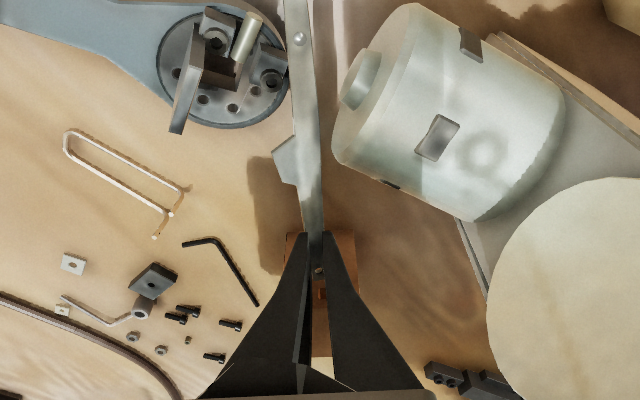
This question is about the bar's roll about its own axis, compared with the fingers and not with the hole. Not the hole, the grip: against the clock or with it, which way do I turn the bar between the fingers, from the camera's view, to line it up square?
with
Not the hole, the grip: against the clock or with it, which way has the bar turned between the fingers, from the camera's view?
against
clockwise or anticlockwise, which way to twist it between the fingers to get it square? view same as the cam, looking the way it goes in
clockwise
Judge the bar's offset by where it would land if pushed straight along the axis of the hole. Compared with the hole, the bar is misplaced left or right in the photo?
Left
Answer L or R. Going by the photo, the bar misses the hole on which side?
L
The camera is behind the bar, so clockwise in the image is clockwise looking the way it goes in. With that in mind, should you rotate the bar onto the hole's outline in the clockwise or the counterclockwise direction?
Rotate it in the clockwise direction.
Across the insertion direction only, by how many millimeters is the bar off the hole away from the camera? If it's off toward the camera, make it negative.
+1.6 mm
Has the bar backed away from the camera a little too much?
Yes
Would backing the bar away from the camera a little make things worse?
Yes
